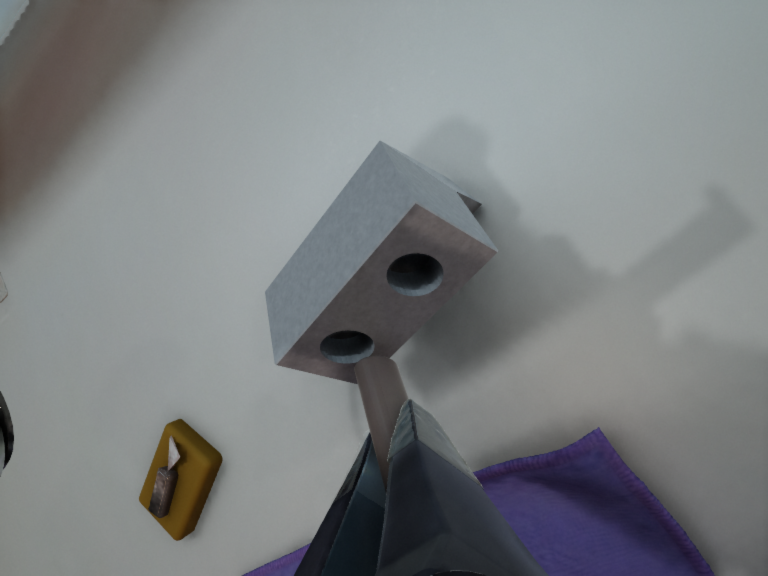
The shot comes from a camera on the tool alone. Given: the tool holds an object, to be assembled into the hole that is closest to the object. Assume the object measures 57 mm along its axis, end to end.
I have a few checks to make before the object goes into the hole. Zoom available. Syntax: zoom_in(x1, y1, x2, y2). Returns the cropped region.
zoom_in(280, 280, 470, 470)
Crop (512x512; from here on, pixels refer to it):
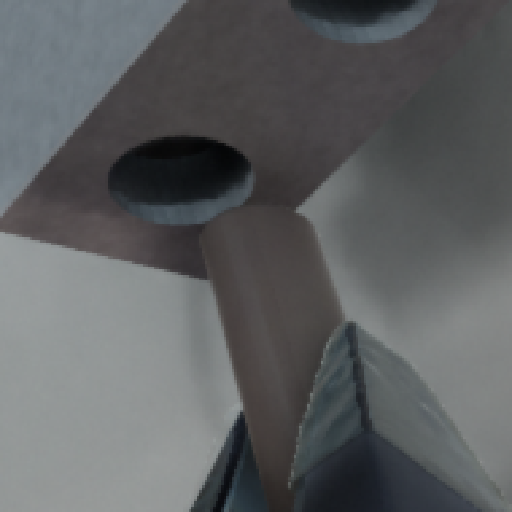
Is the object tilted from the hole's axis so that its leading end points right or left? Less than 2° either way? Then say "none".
none
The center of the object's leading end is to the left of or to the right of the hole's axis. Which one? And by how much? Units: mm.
6.8 mm right
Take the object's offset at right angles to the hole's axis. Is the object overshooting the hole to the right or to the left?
right
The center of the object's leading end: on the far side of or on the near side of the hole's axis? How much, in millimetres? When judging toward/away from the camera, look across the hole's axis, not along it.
6.7 mm to the far side
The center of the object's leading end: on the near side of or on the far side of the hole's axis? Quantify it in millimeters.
6.7 mm to the far side
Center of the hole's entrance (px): (183, 182)
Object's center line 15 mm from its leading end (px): (291, 342)
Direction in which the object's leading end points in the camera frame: [-0.25, -0.67, 0.69]
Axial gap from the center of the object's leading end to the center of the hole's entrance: 6.0 mm
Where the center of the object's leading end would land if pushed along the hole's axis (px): (246, 197)
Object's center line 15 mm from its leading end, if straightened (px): (293, 342)
